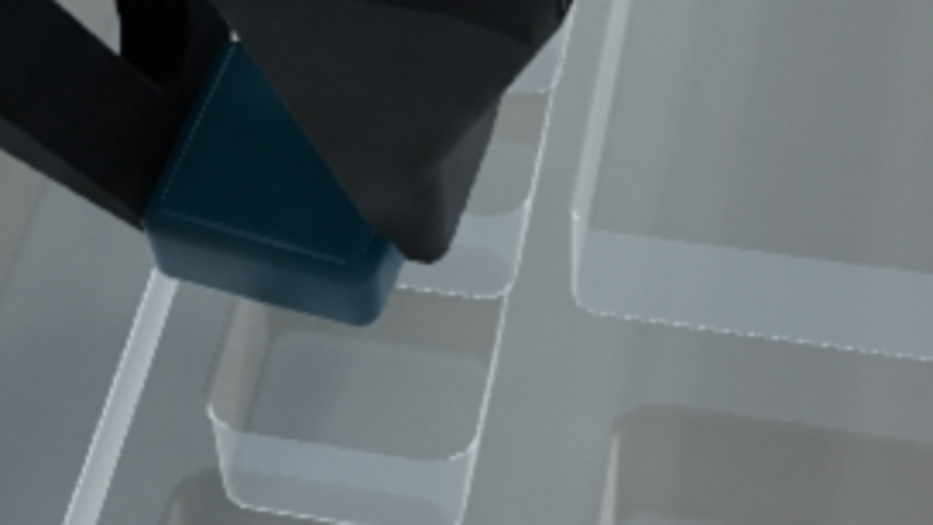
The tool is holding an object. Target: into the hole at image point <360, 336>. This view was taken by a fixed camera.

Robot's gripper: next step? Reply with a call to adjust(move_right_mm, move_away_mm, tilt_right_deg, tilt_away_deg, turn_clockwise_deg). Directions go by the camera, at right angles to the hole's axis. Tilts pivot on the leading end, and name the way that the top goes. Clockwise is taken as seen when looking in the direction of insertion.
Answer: adjust(4.6, -10.8, 4, 10, -9)
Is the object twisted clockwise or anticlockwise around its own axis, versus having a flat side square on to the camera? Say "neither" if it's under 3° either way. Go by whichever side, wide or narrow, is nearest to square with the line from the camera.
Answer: clockwise
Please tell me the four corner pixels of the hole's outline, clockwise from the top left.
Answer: (261, 220), (518, 255), (471, 464), (196, 421)
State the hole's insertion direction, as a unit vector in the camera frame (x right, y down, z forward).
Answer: [0.10, 0.65, 0.75]
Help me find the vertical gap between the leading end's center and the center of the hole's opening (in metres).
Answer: 0.0035
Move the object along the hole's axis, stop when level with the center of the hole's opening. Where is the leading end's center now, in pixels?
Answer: (304, 243)
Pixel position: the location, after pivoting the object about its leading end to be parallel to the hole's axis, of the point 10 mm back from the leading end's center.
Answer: (301, 128)
